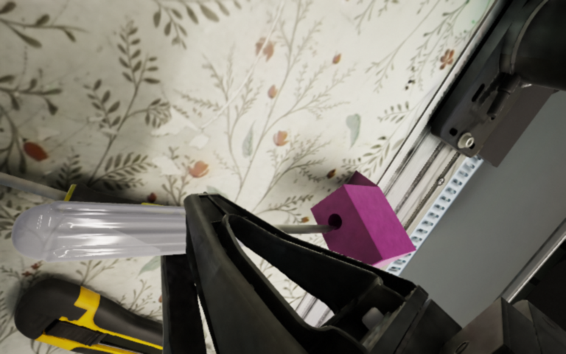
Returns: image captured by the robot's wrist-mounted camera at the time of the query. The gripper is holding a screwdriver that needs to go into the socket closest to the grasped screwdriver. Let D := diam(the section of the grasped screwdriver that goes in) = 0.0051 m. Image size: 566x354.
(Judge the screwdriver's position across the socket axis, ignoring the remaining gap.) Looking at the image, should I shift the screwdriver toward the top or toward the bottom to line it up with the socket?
Shift it toward the top of the image.
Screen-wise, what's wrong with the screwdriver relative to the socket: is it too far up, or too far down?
It's too far down on the screen.
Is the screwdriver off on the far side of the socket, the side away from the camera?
No
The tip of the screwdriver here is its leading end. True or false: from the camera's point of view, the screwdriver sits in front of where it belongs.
True
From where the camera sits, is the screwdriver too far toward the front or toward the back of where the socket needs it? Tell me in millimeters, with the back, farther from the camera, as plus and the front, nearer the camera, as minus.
-6.0 mm
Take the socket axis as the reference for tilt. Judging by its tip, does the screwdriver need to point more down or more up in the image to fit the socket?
up
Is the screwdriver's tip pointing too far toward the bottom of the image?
Yes
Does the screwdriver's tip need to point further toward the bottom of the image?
No
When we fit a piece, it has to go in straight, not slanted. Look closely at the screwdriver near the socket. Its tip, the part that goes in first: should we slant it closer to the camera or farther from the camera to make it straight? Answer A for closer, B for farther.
A
